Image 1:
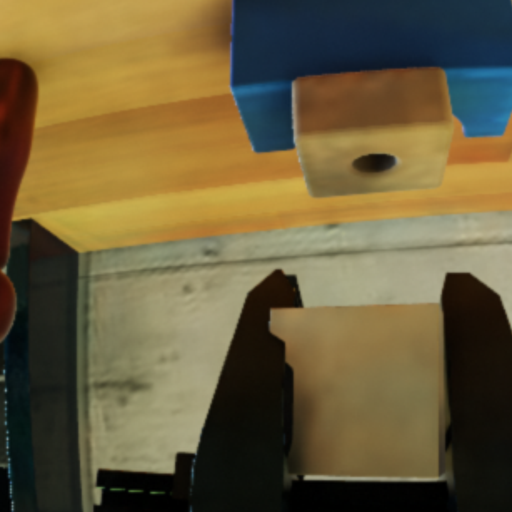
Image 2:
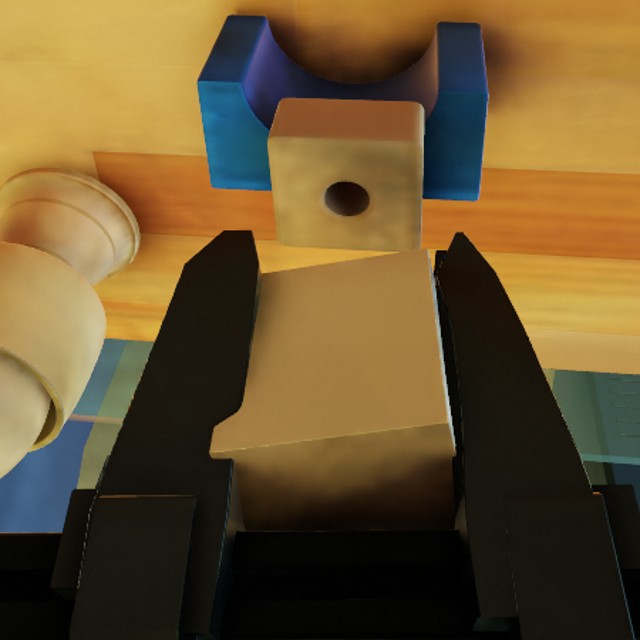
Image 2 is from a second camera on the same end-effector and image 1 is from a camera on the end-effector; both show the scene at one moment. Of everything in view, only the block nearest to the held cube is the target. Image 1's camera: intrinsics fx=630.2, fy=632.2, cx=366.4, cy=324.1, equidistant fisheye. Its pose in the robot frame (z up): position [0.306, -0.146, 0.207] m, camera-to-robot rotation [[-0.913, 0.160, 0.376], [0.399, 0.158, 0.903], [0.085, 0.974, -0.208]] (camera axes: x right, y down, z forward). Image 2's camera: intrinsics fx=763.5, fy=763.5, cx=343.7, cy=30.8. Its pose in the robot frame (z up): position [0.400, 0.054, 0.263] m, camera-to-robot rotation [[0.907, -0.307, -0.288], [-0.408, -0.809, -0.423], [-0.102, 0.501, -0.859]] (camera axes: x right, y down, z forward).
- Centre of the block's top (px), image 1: (375, 166)
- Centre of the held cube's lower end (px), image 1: (368, 320)
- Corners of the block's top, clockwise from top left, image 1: (291, 139), (456, 125), (442, 190), (309, 201)
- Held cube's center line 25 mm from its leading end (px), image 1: (367, 452)
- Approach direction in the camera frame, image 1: [-0.09, -0.97, 0.21]
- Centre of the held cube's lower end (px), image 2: (351, 326)
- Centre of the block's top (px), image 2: (345, 199)
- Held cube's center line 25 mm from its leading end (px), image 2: (351, 479)
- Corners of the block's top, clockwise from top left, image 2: (264, 137), (424, 143), (421, 256), (276, 248)
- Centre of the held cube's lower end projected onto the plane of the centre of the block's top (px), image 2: (366, 193)
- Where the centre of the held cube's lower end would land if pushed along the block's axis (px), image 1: (355, 172)
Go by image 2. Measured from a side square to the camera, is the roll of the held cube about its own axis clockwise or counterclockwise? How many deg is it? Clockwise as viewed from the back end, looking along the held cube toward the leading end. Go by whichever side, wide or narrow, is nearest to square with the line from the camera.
Counterclockwise, 12°
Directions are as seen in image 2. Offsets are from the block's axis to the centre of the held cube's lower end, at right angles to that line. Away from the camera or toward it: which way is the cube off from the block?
toward
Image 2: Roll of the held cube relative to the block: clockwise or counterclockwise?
Counterclockwise
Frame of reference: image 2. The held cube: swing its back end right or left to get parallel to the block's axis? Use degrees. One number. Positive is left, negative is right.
5
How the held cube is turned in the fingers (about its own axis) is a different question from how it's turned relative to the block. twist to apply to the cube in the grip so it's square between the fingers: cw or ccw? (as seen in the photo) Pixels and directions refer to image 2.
cw
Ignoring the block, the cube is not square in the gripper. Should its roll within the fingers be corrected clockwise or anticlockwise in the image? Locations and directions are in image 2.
Clockwise
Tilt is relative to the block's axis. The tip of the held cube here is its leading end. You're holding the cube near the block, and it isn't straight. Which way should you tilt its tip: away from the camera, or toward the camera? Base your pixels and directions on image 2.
toward
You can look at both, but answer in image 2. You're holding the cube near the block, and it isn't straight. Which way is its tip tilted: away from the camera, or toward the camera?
away
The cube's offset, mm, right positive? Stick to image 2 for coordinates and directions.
4 mm
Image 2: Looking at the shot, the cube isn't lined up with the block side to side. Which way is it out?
Right
